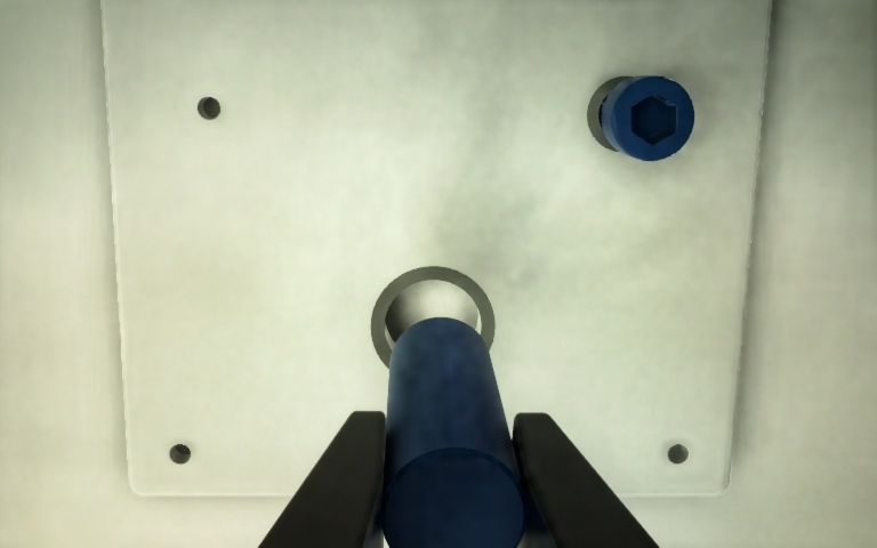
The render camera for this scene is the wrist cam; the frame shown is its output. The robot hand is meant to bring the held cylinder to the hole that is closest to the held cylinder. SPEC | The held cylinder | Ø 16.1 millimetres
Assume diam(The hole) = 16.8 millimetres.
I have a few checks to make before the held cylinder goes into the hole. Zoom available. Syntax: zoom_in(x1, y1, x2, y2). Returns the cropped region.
zoom_in(220, 208, 560, 548)
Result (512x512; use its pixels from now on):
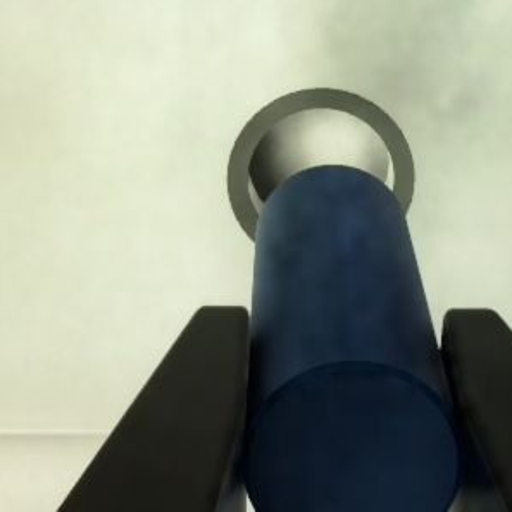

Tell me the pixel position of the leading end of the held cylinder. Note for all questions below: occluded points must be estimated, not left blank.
x=331, y=235

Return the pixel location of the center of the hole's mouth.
x=321, y=179

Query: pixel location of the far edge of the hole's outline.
x=329, y=249

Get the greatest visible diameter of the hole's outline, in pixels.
146

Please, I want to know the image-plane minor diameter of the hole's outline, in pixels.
139

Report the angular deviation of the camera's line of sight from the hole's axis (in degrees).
16

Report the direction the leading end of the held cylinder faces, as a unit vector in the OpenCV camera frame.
[-0.03, -0.25, 0.97]

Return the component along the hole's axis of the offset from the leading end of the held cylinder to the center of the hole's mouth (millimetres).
16.2

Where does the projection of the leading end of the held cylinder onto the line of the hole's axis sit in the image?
x=325, y=220

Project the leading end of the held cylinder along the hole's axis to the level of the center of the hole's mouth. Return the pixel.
x=326, y=193

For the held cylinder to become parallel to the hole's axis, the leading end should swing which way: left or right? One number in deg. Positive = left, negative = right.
1

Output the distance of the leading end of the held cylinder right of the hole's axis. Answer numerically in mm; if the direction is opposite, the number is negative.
0.5

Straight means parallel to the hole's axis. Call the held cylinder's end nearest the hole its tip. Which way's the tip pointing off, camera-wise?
Toward the camera.

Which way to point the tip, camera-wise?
Away from the camera.

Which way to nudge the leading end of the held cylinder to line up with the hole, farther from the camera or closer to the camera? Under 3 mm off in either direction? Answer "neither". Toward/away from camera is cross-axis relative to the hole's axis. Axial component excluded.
neither

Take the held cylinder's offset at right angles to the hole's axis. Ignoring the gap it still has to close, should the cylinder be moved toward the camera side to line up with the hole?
Yes
